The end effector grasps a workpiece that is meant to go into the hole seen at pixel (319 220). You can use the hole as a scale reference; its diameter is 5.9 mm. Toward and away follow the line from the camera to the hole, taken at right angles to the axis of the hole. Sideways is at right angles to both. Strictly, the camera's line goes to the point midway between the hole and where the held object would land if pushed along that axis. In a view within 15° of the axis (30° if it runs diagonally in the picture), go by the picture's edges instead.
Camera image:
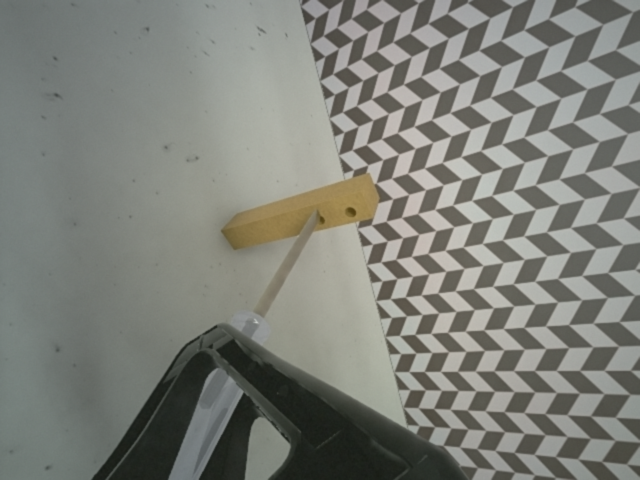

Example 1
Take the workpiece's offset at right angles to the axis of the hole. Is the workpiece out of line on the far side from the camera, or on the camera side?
On the camera side, 6 mm.
